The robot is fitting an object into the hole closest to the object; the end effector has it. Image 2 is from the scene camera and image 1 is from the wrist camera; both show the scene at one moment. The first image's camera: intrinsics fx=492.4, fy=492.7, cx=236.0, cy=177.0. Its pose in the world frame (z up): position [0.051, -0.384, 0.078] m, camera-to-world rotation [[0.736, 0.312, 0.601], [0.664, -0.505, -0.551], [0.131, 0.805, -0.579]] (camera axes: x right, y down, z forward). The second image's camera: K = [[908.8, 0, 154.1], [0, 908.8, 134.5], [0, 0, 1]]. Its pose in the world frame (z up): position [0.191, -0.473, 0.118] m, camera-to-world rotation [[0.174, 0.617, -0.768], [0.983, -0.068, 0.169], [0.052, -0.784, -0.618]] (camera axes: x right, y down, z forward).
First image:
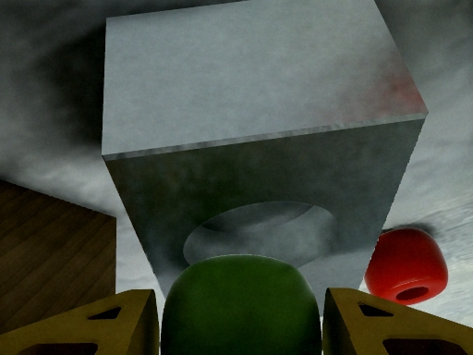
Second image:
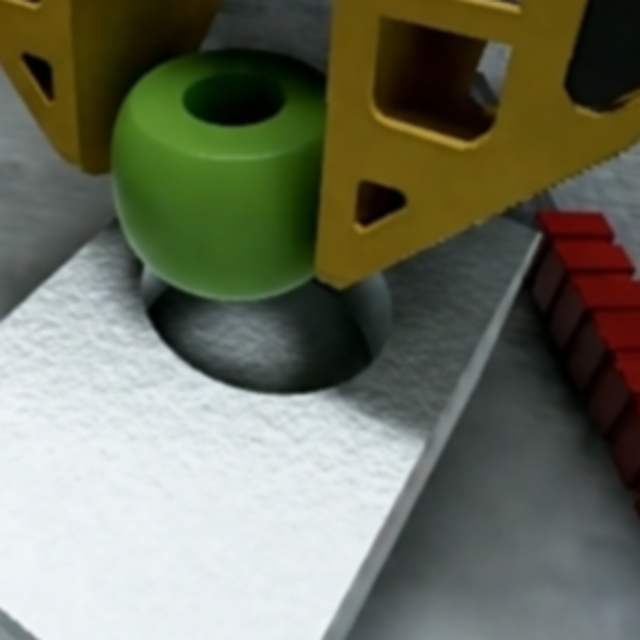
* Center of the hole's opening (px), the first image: (261, 244)
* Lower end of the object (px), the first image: (240, 281)
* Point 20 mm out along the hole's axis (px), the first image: (280, 344)
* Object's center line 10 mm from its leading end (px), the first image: (241, 333)
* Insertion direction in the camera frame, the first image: [-0.13, -0.80, 0.58]
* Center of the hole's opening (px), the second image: (266, 289)
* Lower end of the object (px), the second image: (234, 234)
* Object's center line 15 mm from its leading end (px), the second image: (234, 132)
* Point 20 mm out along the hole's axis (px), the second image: (289, 168)
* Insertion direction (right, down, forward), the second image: [-0.05, 0.78, 0.62]
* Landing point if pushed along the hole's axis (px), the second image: (229, 272)
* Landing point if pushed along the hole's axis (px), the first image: (236, 249)
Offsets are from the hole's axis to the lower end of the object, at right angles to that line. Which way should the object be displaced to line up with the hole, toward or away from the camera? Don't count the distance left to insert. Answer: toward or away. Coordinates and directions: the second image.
toward
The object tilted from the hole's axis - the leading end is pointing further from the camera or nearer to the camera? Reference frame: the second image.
Nearer
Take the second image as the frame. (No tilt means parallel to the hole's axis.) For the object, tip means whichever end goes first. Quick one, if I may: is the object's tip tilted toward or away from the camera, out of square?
Toward
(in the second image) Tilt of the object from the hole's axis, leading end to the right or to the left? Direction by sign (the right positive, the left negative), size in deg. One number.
6.9
